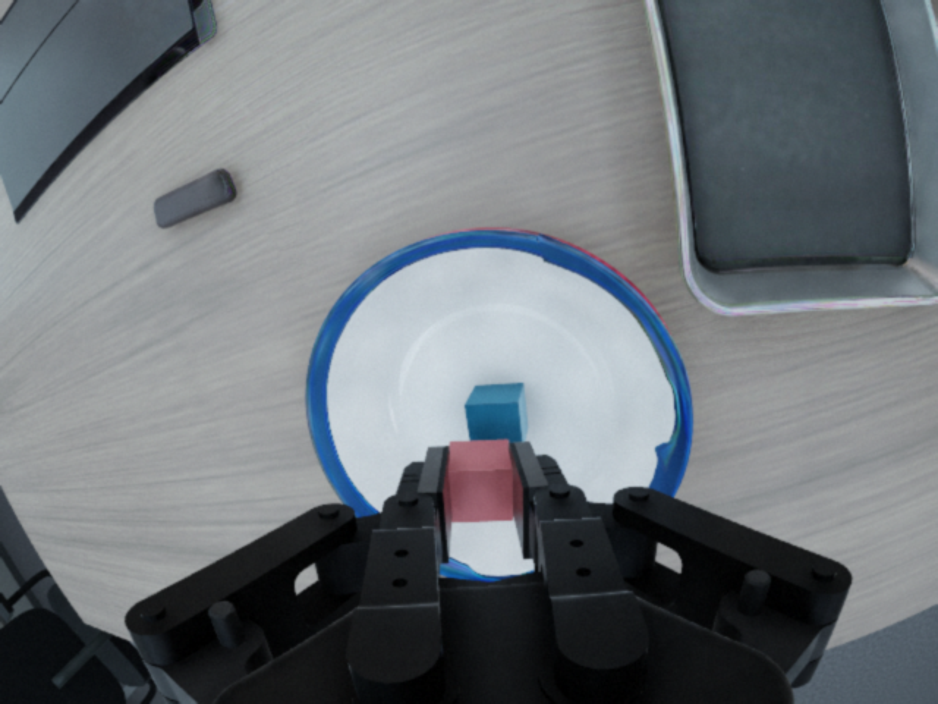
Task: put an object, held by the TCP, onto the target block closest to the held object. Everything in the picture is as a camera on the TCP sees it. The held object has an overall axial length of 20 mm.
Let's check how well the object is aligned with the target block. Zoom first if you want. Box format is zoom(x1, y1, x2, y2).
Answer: zoom(440, 400, 590, 550)
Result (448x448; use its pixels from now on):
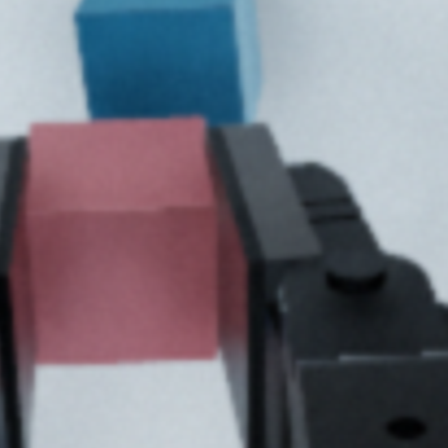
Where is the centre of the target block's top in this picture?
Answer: [161, 84]
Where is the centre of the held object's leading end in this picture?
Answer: [118, 193]
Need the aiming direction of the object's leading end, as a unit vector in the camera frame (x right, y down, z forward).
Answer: [-0.01, -0.29, 0.96]
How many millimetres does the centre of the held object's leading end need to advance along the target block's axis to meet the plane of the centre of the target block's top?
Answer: 15 mm
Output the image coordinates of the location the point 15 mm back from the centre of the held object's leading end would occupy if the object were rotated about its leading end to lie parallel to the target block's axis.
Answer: [93, 263]
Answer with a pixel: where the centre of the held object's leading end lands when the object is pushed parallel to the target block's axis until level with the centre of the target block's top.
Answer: [141, 132]
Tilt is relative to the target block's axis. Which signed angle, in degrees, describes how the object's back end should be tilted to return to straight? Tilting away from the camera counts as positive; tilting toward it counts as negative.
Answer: +4°
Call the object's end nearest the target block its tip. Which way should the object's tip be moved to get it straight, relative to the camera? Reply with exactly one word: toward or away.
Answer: toward
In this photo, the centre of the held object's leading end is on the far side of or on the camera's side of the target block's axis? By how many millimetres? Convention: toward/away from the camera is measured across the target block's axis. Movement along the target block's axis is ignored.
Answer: 8 mm to the far side
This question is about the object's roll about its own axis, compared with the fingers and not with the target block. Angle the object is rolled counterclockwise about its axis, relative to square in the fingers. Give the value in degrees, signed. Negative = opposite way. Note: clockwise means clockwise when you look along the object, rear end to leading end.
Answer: -1
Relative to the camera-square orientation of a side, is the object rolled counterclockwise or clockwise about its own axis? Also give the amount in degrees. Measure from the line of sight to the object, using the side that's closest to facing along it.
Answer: 1° clockwise
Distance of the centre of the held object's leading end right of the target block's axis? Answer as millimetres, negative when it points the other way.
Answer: 0
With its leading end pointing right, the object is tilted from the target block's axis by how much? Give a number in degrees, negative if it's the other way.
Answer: -11
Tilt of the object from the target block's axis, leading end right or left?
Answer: Left
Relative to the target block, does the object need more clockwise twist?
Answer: No.
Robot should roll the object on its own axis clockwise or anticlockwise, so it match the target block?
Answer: anticlockwise
